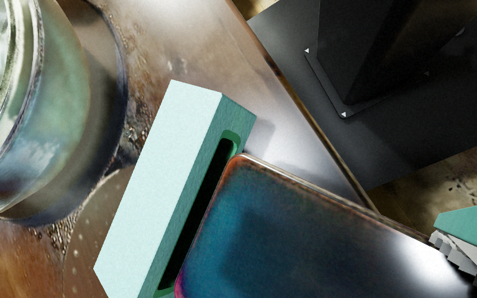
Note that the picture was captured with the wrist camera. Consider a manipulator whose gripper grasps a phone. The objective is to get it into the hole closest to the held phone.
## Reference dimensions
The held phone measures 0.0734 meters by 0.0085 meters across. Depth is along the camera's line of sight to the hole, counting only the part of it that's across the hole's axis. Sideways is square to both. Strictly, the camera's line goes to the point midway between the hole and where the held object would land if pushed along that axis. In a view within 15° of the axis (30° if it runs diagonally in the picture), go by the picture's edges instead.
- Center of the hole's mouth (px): x=199, y=214
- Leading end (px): x=205, y=221
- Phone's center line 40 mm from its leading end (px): x=276, y=279
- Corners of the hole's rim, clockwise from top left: x=221, y=136, x=239, y=143, x=179, y=284, x=156, y=291
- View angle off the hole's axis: 53°
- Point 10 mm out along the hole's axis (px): x=212, y=225
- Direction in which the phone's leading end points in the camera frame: [-0.72, -0.33, 0.61]
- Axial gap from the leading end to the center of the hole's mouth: 7 mm
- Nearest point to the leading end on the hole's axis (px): x=208, y=222
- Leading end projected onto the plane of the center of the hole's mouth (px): x=196, y=213
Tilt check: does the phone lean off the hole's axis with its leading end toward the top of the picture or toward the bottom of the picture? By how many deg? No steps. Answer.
0°
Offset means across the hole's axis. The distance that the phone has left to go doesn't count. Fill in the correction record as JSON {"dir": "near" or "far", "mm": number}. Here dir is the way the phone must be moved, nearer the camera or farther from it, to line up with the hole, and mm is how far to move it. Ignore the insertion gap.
{"dir": "far", "mm": 2}
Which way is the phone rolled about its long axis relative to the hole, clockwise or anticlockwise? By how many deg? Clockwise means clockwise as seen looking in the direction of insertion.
Clockwise, 1°
